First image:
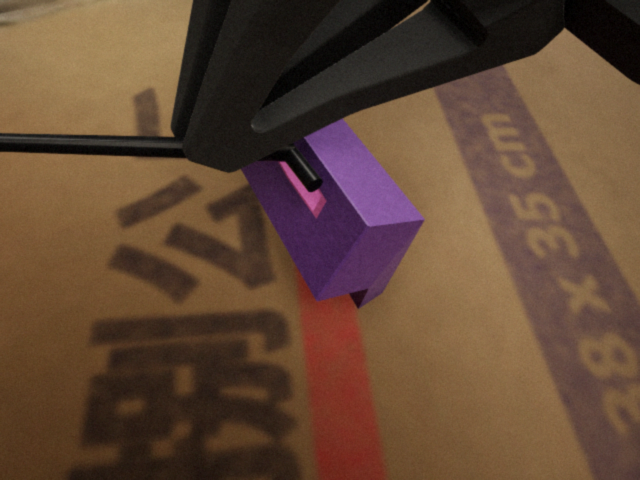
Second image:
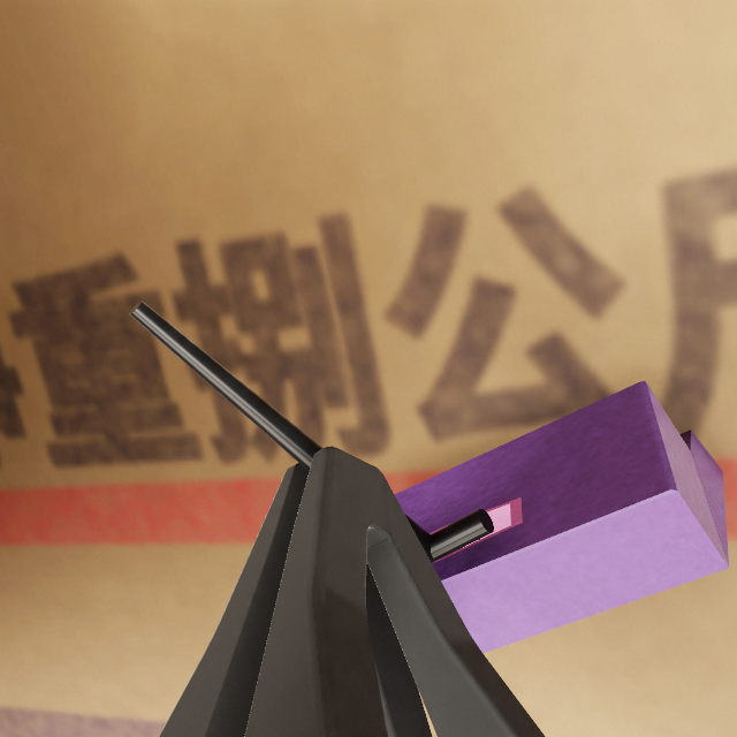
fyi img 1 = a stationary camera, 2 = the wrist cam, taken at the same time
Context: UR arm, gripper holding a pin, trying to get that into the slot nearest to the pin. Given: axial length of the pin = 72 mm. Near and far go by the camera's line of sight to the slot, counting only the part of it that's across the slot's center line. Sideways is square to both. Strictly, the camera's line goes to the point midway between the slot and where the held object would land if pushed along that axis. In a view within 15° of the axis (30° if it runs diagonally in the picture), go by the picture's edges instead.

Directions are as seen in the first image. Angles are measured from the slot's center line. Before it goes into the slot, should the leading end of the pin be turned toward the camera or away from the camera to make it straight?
toward
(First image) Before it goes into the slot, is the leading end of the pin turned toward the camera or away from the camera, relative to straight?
away
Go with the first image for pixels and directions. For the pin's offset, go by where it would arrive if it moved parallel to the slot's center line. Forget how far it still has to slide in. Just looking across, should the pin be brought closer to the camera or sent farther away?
farther away
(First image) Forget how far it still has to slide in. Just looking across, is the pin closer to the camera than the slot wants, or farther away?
closer
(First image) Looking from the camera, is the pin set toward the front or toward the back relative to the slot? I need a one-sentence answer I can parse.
It is set toward the front.
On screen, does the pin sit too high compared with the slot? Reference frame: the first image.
Yes
